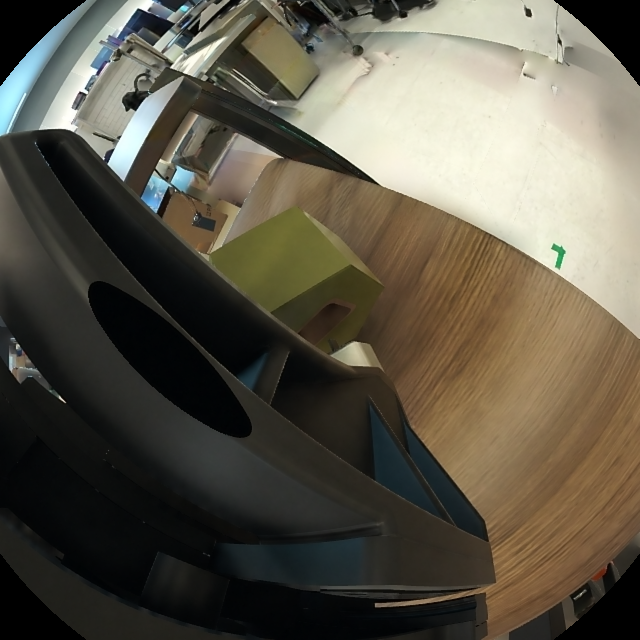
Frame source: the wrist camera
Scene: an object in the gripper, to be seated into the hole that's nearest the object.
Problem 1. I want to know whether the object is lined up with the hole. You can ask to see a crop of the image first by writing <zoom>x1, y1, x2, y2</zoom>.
<zoom>220, 250, 380, 410</zoom>
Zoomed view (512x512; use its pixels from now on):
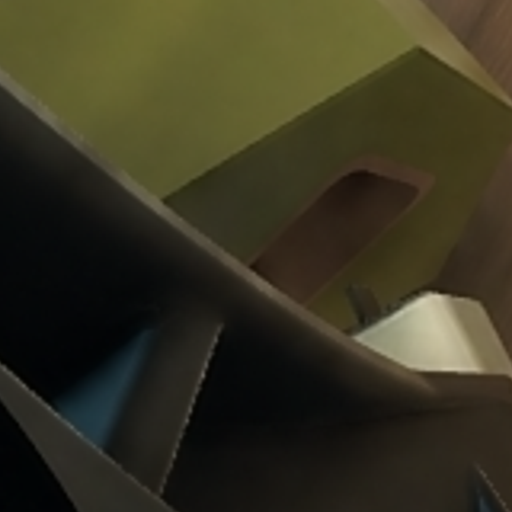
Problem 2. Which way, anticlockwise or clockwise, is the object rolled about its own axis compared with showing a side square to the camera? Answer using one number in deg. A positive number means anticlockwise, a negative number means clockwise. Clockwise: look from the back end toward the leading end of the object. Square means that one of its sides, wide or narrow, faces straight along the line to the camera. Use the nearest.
28
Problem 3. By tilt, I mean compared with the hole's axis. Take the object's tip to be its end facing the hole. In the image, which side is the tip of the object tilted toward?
Right
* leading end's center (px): [324, 310]
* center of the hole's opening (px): [298, 268]
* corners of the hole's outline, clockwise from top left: [163, 350], [350, 166], [427, 189], [259, 345]
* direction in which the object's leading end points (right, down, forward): [-0.40, -0.82, 0.41]
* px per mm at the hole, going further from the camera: 2.4
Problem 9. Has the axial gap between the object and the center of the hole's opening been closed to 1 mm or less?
no
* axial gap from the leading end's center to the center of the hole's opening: 7.7 mm
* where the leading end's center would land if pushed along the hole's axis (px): [296, 269]
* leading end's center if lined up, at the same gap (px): [326, 308]
